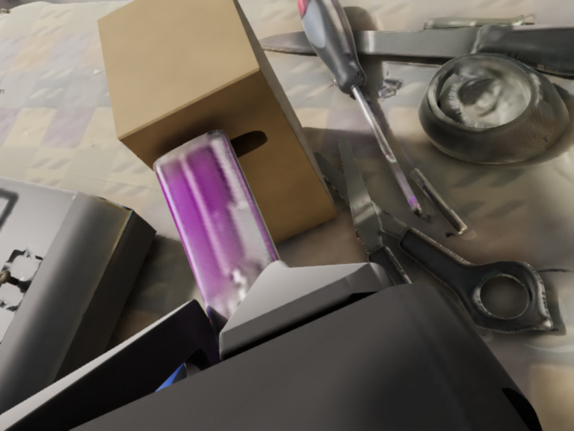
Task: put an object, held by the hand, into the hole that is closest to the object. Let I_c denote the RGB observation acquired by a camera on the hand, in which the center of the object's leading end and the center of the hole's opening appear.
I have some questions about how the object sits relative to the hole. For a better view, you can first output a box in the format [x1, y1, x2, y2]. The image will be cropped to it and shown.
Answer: [30, 70, 340, 380]
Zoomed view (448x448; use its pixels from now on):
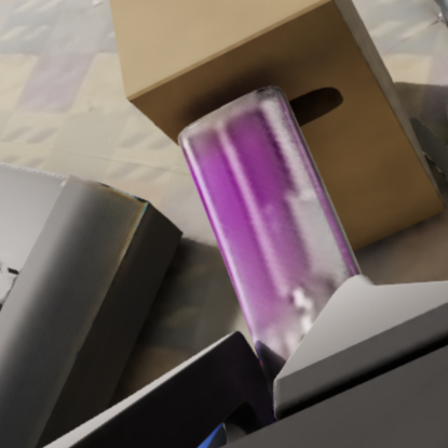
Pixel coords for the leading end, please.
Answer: (228, 112)
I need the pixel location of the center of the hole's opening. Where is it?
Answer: (288, 117)
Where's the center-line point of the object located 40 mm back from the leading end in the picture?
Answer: (298, 297)
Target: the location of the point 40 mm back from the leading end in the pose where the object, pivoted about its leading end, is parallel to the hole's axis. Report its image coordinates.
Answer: (274, 287)
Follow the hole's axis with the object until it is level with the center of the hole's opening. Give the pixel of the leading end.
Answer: (224, 98)
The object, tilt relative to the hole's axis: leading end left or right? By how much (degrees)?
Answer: left, 4.8°
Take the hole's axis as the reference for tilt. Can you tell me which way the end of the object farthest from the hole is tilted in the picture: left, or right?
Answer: Right
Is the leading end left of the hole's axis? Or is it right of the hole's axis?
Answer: left
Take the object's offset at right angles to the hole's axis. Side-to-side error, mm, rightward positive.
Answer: -11.5 mm
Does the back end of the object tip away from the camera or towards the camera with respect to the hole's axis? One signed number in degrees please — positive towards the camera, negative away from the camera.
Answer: -13.0
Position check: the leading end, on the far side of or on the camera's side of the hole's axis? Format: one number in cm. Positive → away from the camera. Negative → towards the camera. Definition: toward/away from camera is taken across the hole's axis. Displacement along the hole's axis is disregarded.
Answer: -1.10
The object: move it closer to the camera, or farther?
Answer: Farther
